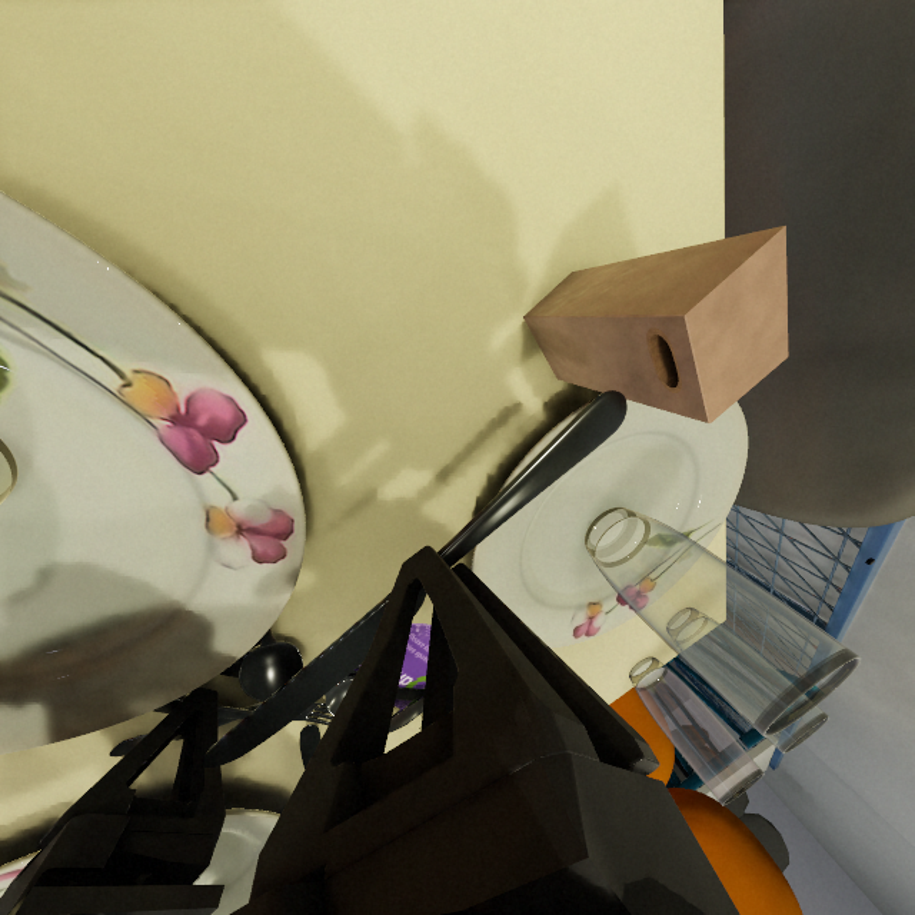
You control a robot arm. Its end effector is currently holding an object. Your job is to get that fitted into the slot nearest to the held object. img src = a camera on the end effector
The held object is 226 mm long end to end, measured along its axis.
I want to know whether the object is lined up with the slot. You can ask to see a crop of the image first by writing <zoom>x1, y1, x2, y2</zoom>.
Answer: <zoom>480, 280, 710, 510</zoom>
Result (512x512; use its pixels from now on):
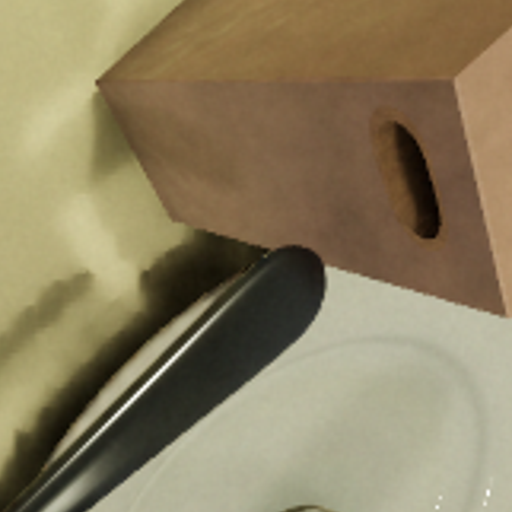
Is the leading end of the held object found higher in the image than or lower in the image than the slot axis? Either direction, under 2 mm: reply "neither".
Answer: neither
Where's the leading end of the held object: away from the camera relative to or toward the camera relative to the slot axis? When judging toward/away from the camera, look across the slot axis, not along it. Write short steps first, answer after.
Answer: Leading end at [321, 262], slot at [409, 183]
Gap along the axis ≈ 12.6 mm
Pushed straight in, it lands at [374, 216]
Its miss has a component of 47.4 px away from the camera
Scale that way ≈ 3.68 px/mm
Offset = 47.4 / 3.68 = 12.9 mm
Final answer: Away
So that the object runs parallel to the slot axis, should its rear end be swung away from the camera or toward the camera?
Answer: Away
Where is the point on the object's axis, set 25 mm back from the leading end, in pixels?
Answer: [221, 353]
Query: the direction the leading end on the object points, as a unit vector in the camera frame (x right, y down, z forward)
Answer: [0.74, -0.67, 0.00]
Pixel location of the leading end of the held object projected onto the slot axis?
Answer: [349, 235]
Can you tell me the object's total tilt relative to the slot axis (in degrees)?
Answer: 3
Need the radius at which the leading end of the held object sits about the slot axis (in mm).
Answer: 12.9
